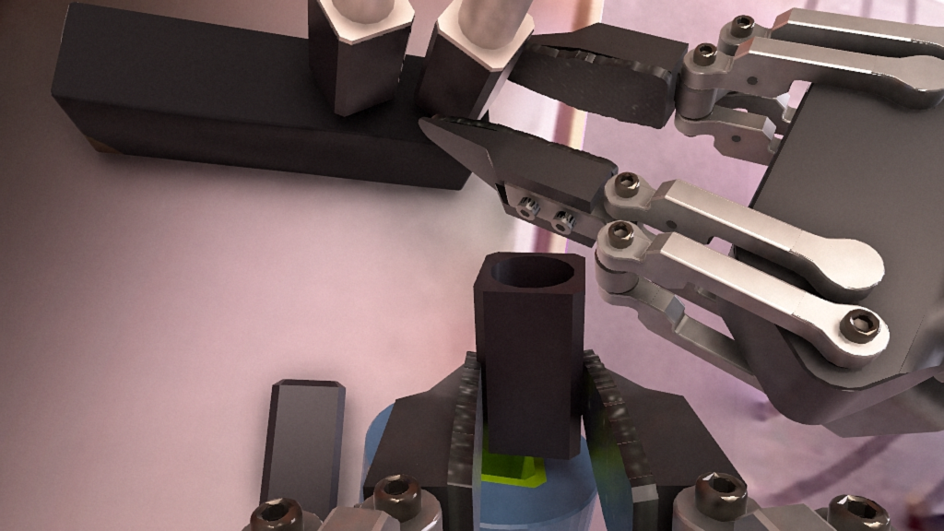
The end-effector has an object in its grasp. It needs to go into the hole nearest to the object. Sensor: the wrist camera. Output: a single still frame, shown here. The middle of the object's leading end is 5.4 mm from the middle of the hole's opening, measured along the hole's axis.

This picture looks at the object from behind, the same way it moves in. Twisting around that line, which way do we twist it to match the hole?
Counterclockwise.

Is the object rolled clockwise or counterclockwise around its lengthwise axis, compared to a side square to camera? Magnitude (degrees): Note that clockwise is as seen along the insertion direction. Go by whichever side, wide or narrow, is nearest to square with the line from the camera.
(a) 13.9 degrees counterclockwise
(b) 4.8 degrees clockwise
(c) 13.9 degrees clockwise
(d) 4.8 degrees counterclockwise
b

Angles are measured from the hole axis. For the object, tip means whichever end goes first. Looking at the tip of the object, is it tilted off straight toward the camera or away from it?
Away

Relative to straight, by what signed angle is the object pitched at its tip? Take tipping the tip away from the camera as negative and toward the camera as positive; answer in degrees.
-7.8°

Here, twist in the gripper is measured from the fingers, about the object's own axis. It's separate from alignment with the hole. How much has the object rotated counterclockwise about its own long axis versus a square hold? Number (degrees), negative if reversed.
-8.1

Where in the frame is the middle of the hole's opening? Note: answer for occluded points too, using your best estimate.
(483, 444)

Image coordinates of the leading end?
(532, 432)

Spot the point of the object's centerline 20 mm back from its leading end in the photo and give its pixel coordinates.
(532, 353)

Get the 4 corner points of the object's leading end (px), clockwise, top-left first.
(495, 403), (578, 409), (577, 466), (482, 458)

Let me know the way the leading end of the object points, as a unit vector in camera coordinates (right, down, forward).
[0.04, 0.93, 0.37]

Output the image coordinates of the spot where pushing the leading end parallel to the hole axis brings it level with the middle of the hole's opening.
(528, 453)

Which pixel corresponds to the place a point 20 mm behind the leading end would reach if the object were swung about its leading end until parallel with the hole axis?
(548, 349)
